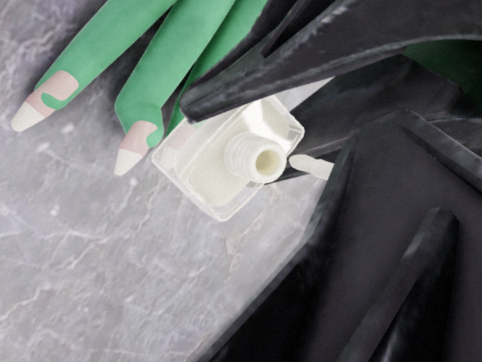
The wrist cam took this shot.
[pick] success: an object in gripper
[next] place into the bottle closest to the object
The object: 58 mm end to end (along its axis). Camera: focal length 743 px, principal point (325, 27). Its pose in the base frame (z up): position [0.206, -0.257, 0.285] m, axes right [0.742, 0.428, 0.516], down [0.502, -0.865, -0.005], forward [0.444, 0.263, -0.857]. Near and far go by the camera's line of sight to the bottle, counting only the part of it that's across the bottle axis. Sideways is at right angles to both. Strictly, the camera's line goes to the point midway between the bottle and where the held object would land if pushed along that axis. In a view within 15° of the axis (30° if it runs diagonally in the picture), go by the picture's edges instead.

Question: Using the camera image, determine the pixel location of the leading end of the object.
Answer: (293, 159)
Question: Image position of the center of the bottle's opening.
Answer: (268, 162)
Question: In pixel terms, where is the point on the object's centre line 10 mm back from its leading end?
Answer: (317, 167)
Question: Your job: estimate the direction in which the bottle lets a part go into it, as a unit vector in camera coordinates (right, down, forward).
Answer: [-0.52, 0.00, 0.86]
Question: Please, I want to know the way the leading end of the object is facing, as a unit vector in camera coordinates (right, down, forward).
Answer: [-0.53, -0.02, 0.85]
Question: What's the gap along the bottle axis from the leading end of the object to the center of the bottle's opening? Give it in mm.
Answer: 26.8 mm
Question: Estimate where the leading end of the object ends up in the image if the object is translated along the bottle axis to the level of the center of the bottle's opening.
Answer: (242, 143)
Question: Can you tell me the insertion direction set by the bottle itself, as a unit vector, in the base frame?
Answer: [0.00, 0.00, -1.00]
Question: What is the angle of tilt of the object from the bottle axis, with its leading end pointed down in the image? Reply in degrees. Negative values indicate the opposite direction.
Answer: -1
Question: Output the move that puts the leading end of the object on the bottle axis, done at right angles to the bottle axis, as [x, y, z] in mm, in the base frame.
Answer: [8.9, -1.1, 0.0]
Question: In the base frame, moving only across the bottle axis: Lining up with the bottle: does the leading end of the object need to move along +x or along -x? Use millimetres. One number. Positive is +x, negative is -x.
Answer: +8.9
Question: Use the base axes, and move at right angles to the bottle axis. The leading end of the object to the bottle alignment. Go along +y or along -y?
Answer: -y
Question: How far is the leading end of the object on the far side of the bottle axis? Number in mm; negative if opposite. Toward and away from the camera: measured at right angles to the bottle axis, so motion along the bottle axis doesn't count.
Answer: -8.6
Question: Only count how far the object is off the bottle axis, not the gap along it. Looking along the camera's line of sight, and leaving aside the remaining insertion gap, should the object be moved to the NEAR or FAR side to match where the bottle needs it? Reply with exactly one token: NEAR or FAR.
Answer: FAR
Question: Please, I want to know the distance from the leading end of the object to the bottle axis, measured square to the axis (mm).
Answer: 9.0
